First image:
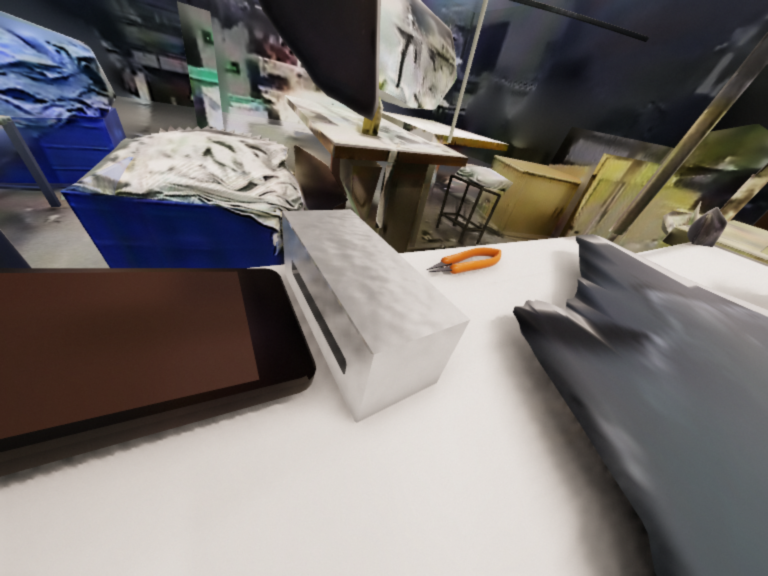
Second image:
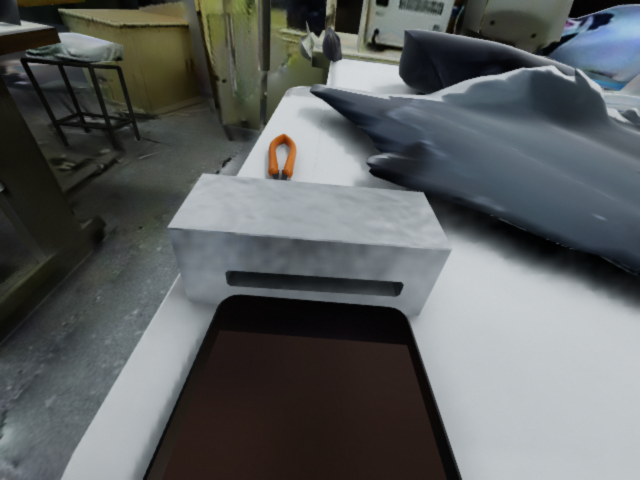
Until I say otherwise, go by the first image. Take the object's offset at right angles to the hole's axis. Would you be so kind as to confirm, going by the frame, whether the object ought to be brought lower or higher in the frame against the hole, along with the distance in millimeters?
Higher, 2.7 mm

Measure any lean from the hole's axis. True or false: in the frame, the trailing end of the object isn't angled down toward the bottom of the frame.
True

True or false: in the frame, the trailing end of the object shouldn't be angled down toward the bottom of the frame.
False

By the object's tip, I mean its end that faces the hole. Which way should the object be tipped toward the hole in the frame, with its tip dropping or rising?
rising

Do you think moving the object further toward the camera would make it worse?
No

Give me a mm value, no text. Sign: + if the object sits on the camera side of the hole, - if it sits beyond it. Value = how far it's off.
-2.4

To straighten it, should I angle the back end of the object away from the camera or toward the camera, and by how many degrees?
Away from the camera, 5 degrees

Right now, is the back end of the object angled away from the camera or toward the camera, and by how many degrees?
Toward the camera, 5 degrees
